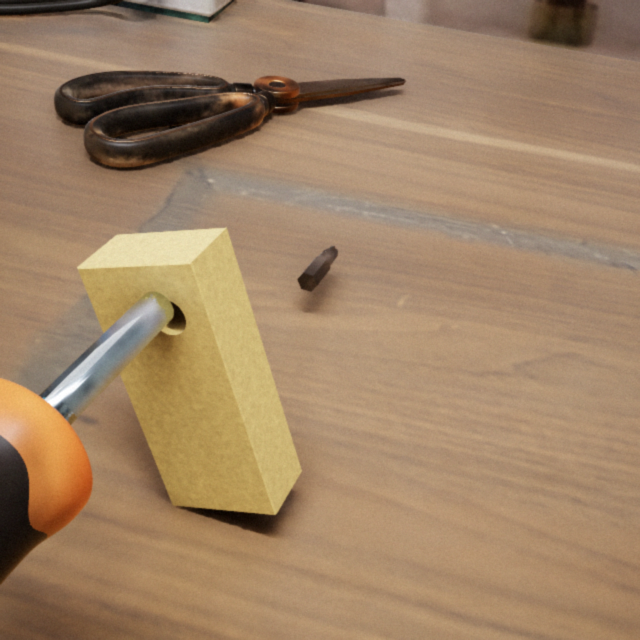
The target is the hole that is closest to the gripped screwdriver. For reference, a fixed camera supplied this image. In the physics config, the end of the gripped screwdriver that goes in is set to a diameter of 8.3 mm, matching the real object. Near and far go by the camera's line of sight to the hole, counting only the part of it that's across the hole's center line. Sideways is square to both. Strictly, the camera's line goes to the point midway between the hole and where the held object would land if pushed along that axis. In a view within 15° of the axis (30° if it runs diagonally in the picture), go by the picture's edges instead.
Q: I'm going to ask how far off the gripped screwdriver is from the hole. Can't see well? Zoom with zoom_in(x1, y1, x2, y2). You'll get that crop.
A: zoom_in(80, 260, 210, 390)
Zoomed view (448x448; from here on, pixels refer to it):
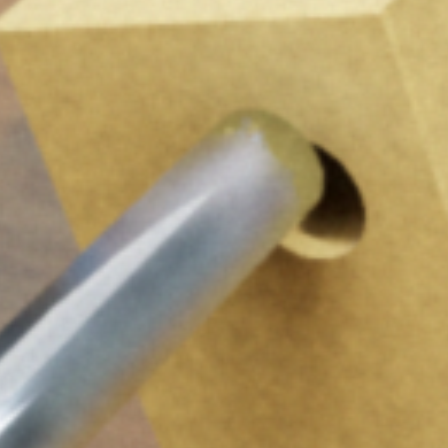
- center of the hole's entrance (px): [300, 197]
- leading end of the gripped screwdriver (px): [269, 161]
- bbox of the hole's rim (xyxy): [236, 133, 365, 258]
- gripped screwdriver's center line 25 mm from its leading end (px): [56, 376]
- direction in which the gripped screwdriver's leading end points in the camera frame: [0.37, -0.52, 0.77]
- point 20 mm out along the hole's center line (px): [140, 362]
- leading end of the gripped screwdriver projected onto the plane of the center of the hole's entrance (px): [285, 145]

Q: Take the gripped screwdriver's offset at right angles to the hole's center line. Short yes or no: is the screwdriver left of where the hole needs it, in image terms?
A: Yes

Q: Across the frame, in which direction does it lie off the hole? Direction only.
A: left

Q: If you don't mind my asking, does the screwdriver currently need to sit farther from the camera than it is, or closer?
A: farther
